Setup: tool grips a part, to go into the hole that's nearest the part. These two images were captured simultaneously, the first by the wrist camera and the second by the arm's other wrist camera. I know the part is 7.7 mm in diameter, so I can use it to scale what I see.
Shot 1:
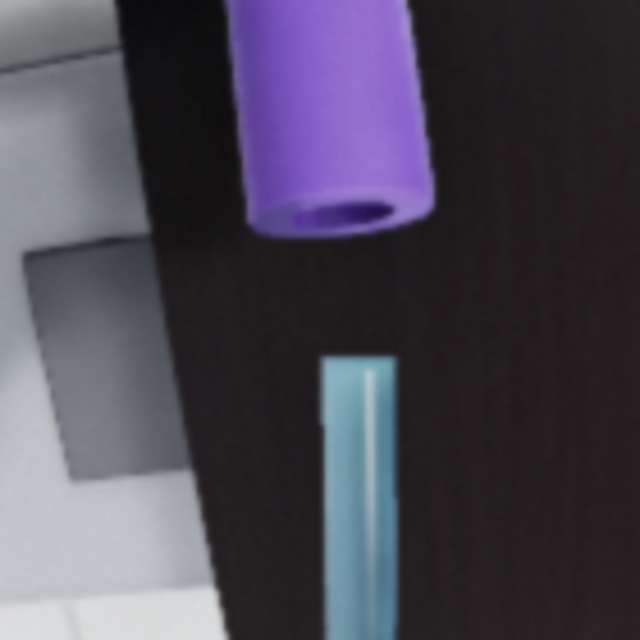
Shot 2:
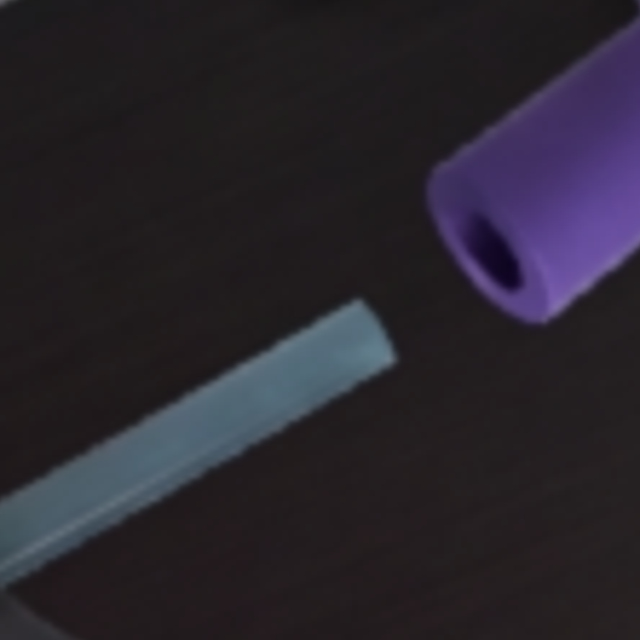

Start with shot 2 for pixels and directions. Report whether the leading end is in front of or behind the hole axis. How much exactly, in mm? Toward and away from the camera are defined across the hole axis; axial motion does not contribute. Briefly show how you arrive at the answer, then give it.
Shot 2: leading end at (373, 332), hole at (486, 248)
Shot 1: leading end at (358, 358), hole at (342, 216)
Let g be the gap along the axis, d the offset away from shot 2's camera, and s the offset downward in shot 2
s ≈ -0.2 mm
In shot 2 it looks 14.8 mm out along the axis: 0.94 g + 0.35 d = 14.8
In shot 1 it looks 0.0 mm across the axis (right is positive): 0.53 d + 0.85 s = 0.0
Solving: g = 15.6 mm, d = 0.3 mm
Final answer: behind, 0.3 mm
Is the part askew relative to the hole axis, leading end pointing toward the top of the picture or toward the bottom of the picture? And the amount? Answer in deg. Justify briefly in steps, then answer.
Leading end at (373, 332)
30 mm back along its center line: (126, 473)
If it were straight, that would be at (146, 503)
The difference has a component of 35.8 px toward the top of the picture
At about 9.81 px/mm, that's 35.8 / 9.81 = 3.6 mm
Its rear end leans asin(3.6 / 30) = 7° that way, so its leading end points toward the bottom of the picture
Final answer: down, 7°
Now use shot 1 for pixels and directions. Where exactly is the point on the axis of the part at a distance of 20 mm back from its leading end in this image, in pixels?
(360, 541)
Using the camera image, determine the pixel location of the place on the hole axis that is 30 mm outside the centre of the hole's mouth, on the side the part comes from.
(373, 490)
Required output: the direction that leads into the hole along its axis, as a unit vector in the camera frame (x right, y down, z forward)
[-0.11, -0.99, -0.13]
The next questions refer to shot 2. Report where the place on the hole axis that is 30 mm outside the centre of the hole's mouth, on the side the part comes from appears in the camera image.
(269, 413)
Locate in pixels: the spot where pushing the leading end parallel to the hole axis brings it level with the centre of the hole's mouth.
(484, 247)
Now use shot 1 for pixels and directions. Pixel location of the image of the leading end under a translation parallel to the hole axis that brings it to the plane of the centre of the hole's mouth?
(342, 217)
